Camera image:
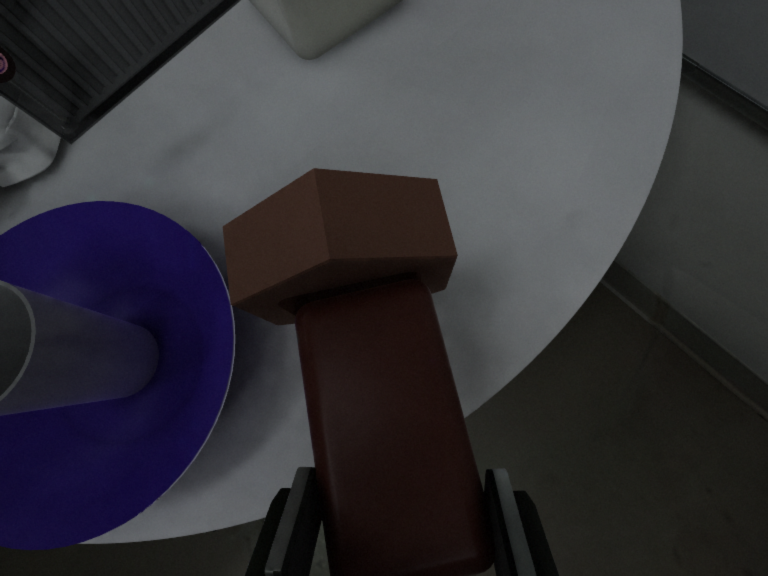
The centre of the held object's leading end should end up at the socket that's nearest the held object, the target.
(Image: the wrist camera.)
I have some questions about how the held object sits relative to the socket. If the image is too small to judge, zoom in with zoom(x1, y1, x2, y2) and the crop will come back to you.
zoom(100, 116, 560, 576)
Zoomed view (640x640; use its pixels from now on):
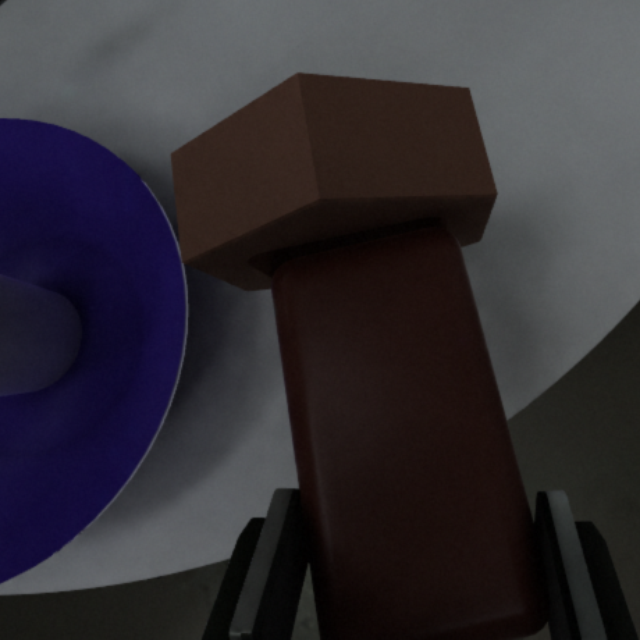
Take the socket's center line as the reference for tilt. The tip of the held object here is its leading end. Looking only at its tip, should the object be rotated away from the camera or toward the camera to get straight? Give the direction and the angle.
Toward the camera, 3°
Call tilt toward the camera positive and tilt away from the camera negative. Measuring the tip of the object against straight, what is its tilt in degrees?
-3°
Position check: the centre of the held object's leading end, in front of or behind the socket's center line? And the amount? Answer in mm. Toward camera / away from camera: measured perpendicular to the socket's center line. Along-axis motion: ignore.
in front, 6.0 mm
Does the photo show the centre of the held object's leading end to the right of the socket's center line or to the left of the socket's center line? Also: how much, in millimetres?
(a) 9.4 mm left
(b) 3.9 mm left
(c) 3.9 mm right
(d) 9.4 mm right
c
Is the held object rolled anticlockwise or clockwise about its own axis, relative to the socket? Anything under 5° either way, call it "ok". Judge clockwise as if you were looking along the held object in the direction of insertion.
ok
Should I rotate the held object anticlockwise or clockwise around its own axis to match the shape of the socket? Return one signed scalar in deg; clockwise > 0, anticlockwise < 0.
1
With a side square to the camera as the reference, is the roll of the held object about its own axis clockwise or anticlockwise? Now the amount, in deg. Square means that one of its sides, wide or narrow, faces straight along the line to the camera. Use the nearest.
anticlockwise, 5°
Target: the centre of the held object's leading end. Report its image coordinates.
(366, 253)
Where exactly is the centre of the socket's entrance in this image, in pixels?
(352, 251)
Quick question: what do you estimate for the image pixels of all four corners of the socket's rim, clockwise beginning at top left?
(237, 258), (448, 212), (444, 246), (278, 281)
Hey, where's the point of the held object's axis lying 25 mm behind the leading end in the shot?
(382, 334)
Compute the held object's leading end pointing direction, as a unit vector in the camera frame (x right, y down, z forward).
[-0.20, -0.93, 0.31]
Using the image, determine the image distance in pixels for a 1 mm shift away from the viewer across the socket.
0.8
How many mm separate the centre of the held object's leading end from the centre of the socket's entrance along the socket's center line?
3.0 mm
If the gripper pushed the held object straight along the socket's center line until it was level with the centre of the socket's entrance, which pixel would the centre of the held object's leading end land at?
(364, 244)
